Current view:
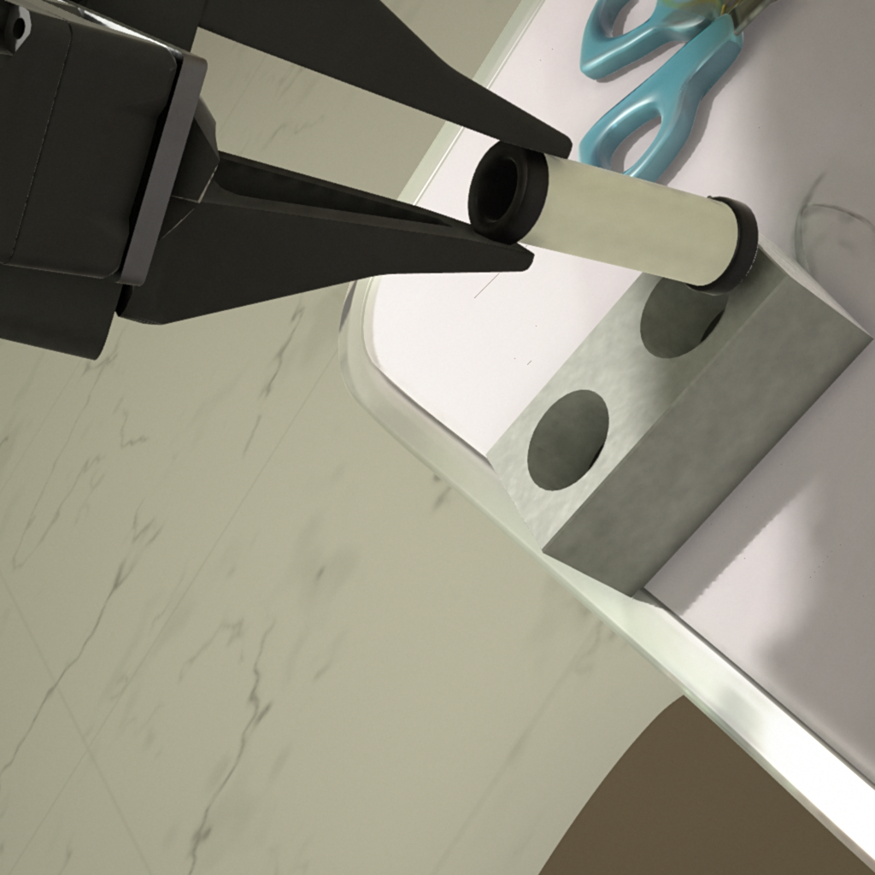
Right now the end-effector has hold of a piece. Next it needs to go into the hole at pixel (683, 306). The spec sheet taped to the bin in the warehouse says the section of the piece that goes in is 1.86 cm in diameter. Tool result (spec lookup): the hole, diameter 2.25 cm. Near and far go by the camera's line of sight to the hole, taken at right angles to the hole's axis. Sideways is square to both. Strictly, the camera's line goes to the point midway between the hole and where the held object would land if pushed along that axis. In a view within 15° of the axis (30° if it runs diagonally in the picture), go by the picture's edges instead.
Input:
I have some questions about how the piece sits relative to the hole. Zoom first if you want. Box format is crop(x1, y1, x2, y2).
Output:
crop(345, 0, 875, 530)
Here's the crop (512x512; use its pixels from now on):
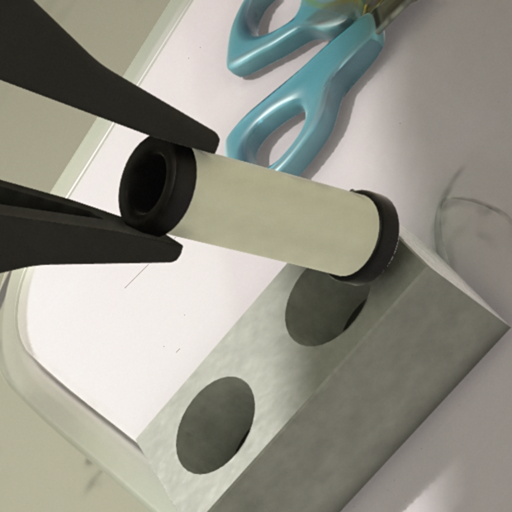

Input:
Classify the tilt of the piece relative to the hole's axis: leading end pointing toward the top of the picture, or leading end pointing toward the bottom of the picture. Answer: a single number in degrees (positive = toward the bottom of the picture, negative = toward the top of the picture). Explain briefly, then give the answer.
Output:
Leading end at (367, 240)
50 mm back along its center line: (166, 179)
If it were straight, that would be at (196, 114)
The difference has a component of 70.7 px toward the bottom of the picture
At about 5.6 px/mm, that's 70.7 / 5.6 = 12.6 mm
Its back end leans asin(12.6 / 50) = 15° that way, so its leading end points toward the top of the picture
So: -15

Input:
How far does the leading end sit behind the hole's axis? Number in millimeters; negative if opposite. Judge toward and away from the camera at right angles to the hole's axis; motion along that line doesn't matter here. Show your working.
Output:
Leading end at (367, 240), hole at (327, 296)
Gap along the axis ≈ 5.4 mm
Pushed straight in, it lands at (384, 252)
Its miss has a component of 20.1 px toward the viewer
Scale that way ≈ 3.19 px/mm
Offset = 20.1 / 3.19 = 6.3 mm
So: -6.3

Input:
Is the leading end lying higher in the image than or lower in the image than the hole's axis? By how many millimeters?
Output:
13.8 mm higher
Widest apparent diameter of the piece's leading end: 94 px
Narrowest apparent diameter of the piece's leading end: 61 px
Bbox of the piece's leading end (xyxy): [335, 194, 401, 285]
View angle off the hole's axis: 50°
